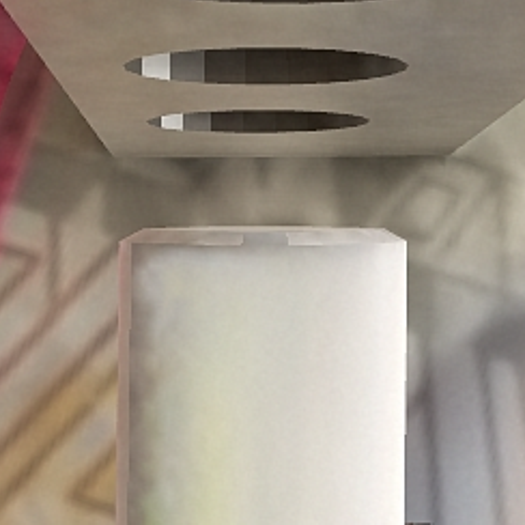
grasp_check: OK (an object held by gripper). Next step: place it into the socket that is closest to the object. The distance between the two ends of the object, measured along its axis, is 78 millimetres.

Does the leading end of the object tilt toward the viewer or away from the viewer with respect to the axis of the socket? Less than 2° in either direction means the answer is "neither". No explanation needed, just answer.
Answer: Toward
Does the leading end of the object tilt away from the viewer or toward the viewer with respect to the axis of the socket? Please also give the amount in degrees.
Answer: Toward, 10°
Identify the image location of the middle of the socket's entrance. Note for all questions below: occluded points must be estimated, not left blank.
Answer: [267, 67]
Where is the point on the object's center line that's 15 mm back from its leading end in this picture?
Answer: [262, 397]
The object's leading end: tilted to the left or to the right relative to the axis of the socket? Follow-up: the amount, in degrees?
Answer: Right, 1°
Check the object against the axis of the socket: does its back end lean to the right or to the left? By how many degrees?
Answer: Left, 1°
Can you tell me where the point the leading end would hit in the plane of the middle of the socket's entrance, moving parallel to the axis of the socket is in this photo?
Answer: [262, 61]
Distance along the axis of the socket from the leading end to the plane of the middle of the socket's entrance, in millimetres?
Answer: 15 mm
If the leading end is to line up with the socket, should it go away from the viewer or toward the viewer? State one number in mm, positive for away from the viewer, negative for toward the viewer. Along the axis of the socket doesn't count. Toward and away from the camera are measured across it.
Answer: 2
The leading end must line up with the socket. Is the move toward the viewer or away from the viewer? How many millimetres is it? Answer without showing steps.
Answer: Away, 2 mm
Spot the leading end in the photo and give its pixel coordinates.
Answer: [264, 225]
